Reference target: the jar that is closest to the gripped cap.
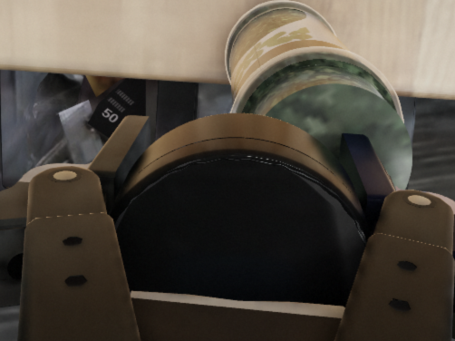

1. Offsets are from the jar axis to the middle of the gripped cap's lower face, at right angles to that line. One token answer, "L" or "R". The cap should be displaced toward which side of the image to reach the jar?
R
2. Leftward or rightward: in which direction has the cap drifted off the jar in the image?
Leftward
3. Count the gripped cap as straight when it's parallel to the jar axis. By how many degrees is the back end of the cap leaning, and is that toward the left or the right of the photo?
3.1°, toward the left.
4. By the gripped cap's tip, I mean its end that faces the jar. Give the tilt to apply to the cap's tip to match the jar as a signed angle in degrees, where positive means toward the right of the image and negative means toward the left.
-3.1°
